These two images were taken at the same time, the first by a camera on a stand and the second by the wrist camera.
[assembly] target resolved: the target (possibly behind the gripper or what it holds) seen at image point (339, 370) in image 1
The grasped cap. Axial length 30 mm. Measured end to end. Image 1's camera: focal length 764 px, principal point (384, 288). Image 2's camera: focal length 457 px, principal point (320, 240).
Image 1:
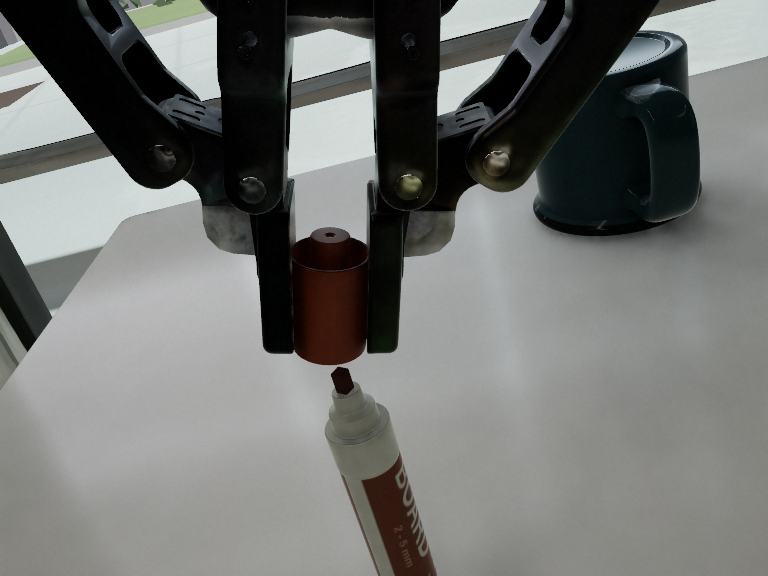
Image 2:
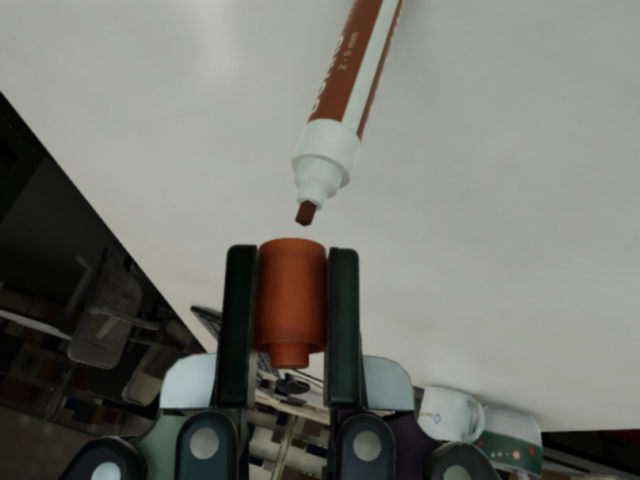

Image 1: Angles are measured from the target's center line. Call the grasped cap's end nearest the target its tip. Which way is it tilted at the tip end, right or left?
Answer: left
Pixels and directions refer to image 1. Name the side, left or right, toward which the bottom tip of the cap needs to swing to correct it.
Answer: right
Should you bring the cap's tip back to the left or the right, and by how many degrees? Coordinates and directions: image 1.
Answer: The right, 15.9°
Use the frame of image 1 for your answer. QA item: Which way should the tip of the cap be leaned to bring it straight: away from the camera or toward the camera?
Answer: The tip should be leaned 4.4° toward the camera.
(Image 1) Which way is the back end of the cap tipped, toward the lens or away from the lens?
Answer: Toward the lens
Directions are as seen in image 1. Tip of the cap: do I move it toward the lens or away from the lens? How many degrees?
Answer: Toward the lens, 4.4°
